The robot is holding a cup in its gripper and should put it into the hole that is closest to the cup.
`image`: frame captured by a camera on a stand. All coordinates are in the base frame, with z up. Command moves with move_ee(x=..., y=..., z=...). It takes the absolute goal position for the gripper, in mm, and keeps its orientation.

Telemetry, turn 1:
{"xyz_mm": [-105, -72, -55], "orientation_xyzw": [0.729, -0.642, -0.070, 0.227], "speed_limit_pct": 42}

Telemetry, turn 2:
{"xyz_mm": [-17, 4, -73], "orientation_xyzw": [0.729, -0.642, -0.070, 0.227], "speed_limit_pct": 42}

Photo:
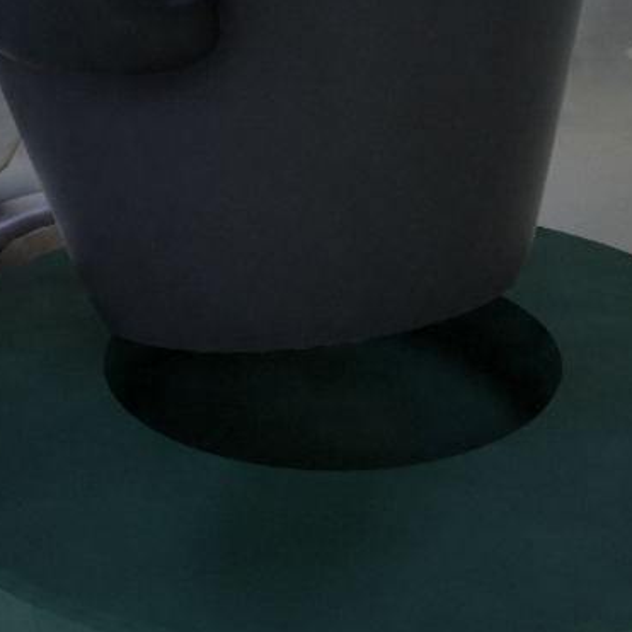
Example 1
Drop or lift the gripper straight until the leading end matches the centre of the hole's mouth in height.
move_ee(x=-17, y=4, z=-80)
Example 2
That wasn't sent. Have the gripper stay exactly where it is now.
move_ee(x=-17, y=4, z=-73)
